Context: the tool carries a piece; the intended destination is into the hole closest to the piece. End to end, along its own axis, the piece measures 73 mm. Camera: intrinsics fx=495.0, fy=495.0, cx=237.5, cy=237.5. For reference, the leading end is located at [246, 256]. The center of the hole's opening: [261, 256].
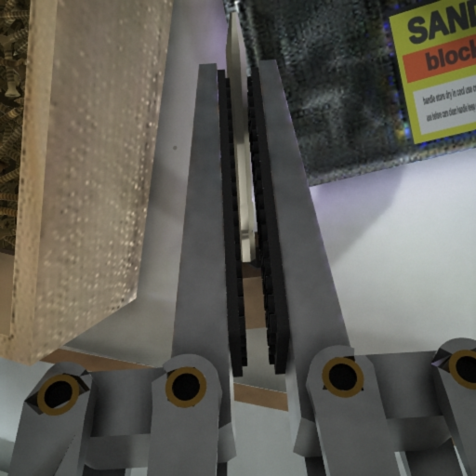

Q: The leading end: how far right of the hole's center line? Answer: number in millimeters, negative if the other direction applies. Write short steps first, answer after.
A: Leading end at [246, 256], hole at [261, 256]
Gap along the axis ≈ 0.8 mm
Pushed straight in, it lands at [246, 258]
Its miss has a component of 15.0 px left
Scale that way ≈ 3.06 px/mm
Offset = 15.0 / 3.06 = 4.9 mm
=> -4.9
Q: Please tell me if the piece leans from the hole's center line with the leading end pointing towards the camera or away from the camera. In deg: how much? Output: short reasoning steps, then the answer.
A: If it were straight, the piece would be seen about 44° from end-on
It's seen about 57° from end-on
Its rear end leans 57 - 44 = 13° away from the camera, so its leading end points towards the camera
=> Towards, 13°
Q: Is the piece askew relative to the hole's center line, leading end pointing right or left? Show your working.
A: Leading end at [246, 256]
50 mm back along its center line: [238, 103]
If it were straight, that would be at [225, 123]
The difference has a component of 15.9 px right
At about 3.78 px/mm, that's 15.9 / 3.78 = 4.2 mm
Its rear end leans asin(4.2 / 50) = 5° that way, so its leading end points left
=> Left
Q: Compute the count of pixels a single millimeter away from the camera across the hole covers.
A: 2.2
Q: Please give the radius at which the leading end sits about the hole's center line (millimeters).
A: 4.9 mm
